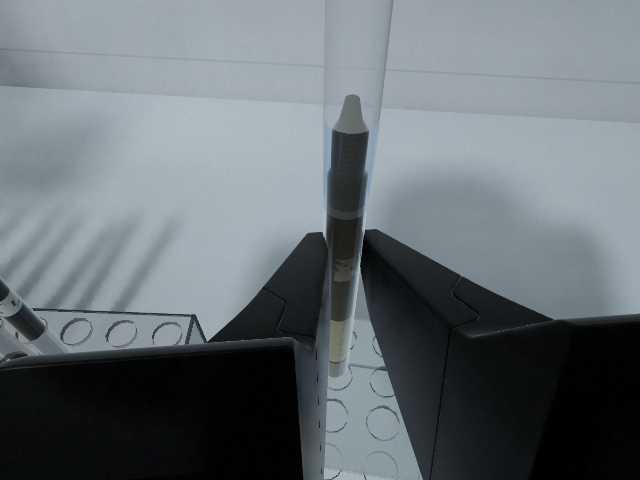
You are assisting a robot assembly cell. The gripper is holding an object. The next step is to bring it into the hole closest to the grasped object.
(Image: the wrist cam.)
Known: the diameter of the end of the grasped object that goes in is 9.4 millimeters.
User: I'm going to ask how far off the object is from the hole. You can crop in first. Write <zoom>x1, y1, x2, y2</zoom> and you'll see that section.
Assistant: <zoom>280, 310, 390, 420</zoom>
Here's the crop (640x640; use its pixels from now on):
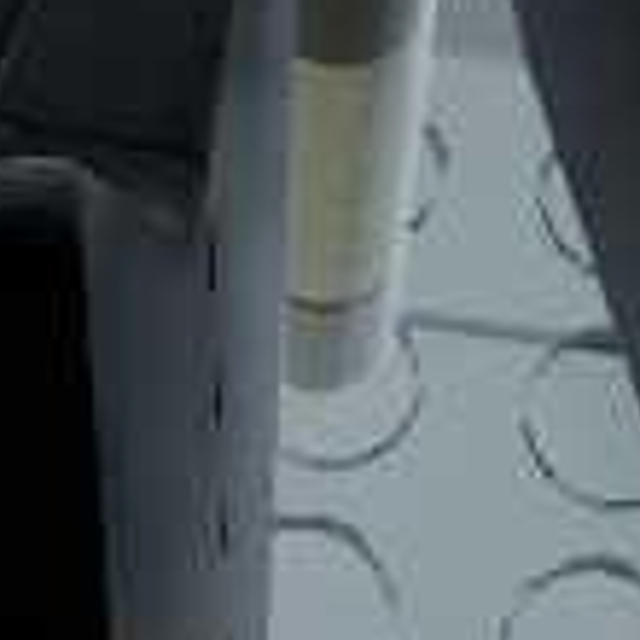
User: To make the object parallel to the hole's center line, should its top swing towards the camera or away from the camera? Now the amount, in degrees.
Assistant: 0°
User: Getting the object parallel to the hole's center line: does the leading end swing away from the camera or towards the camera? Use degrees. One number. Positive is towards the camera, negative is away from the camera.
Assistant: 0
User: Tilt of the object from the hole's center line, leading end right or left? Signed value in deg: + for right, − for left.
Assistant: -1
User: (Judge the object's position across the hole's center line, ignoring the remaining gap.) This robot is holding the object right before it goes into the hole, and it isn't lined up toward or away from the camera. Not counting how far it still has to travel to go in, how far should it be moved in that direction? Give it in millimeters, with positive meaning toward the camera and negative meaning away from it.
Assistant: -1.6 mm
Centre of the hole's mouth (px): x=330, y=374
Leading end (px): x=319, y=328
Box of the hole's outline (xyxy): [243, 290, 418, 460]
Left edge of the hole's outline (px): x=241, y=370
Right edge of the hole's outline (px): x=419, y=378
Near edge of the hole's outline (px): x=327, y=462
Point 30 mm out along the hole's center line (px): x=337, y=168
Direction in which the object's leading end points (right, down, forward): [0.00, 0.63, 0.78]
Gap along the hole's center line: 11.2 mm
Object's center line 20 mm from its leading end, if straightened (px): x=323, y=184
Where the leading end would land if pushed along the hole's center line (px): x=317, y=397
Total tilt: 1°
